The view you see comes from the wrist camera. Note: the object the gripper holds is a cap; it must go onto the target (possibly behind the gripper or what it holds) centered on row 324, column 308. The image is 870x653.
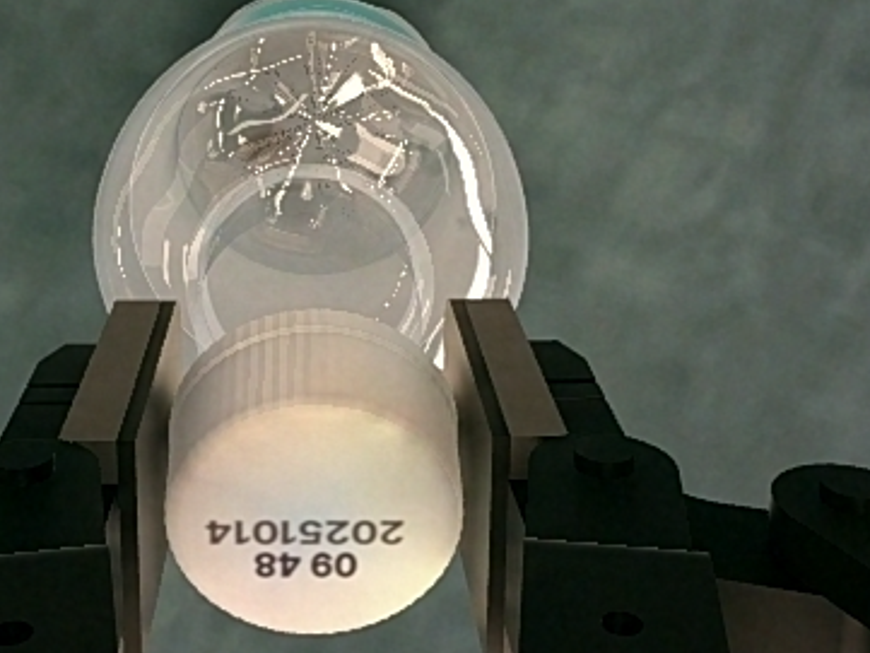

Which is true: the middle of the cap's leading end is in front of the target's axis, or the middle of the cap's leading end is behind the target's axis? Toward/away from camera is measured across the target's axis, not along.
Behind

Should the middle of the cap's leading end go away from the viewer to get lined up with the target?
No

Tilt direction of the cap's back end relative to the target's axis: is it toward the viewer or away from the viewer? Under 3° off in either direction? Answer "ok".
Away

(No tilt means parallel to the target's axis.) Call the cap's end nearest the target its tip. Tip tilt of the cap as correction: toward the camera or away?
As correction, the tip should be tilted 17° away from the camera.

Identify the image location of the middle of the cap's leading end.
[314, 430]

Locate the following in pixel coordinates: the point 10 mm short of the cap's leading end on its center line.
[314, 492]

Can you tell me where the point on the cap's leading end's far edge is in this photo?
[310, 543]

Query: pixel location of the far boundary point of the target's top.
[306, 435]

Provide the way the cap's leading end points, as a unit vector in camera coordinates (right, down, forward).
[-0.03, -0.42, 0.91]

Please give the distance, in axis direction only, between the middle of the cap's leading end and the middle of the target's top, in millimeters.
6

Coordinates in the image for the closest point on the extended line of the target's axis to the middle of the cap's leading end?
[308, 340]

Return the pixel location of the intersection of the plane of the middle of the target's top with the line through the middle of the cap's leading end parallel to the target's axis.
[314, 411]
